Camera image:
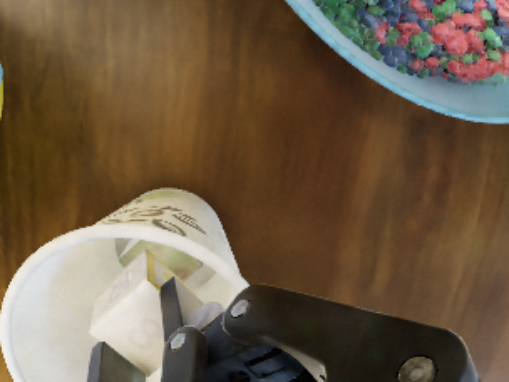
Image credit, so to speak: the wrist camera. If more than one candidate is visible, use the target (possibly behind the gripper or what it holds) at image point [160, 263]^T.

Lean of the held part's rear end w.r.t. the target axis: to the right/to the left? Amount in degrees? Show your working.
Leading end at (146,294)
20 mm back along its center line: (146,320)
If it were straight, that would be at (137,319)
The difference has a component of 8.7 px to the right
At about 2.74 px/mm, that's 8.7 / 2.74 = 3.2 mm
Its rear end leans asin(3.2 / 20) = 9° that way, so its leading end points to the left
Answer: 9° right
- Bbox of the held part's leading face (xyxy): [95, 246, 197, 337]
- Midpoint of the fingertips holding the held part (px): (151,328)
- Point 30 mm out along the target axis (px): (151,291)
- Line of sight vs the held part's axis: 28°
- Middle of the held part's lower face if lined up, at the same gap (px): (150,294)
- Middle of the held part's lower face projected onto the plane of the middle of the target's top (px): (156,263)
